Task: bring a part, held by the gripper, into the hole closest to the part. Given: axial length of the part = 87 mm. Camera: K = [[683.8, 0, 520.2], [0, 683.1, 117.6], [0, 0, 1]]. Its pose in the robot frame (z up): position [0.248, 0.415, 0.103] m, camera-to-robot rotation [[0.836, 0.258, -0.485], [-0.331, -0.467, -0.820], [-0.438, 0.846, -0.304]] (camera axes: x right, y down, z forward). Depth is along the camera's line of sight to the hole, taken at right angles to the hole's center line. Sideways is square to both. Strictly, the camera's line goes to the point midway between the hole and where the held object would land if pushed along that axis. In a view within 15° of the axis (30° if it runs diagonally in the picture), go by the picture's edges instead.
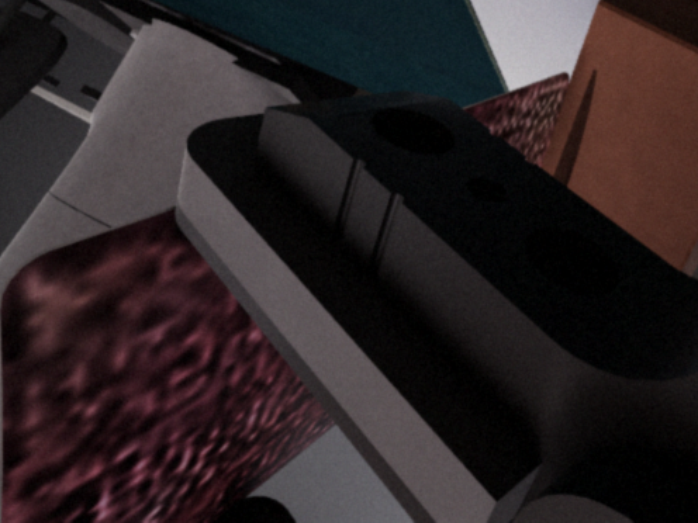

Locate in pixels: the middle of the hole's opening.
(553, 198)
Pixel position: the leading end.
(521, 203)
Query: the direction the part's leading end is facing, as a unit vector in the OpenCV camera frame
[0.49, -0.21, 0.85]
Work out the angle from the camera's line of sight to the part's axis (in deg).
35°
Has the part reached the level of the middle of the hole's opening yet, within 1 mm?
No
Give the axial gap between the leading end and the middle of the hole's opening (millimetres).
9.9 mm
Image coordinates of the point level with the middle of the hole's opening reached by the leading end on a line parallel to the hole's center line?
(547, 185)
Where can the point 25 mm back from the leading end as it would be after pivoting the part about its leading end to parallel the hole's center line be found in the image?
(436, 262)
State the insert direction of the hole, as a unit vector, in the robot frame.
[0.00, -0.70, -0.71]
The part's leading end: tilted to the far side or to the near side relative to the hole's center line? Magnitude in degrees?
Far side, 6°
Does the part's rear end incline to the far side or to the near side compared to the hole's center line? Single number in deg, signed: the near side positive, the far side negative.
6
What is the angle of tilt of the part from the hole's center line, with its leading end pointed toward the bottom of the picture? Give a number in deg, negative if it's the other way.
1
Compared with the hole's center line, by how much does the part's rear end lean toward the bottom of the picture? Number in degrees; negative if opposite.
-1
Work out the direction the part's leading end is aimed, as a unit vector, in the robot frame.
[-0.05, -0.76, -0.65]
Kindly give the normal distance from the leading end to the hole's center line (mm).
2.9 mm
